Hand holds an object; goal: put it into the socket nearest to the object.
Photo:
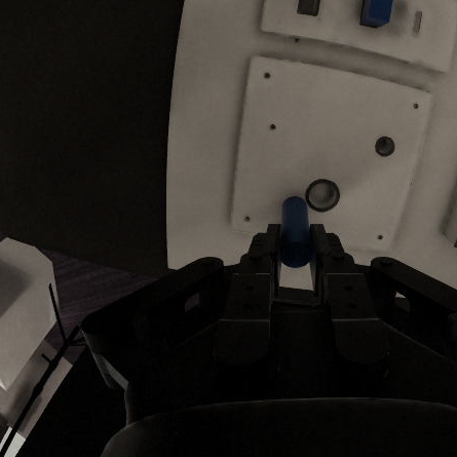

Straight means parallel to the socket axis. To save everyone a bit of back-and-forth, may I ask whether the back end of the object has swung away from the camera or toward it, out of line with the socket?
Away
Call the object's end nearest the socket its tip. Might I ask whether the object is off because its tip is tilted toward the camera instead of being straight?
Yes
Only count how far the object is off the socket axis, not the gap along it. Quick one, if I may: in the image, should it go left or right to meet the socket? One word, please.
right
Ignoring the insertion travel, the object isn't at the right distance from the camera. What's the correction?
Bring it closer to the camera.
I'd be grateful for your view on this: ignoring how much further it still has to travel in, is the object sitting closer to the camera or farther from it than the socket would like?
farther
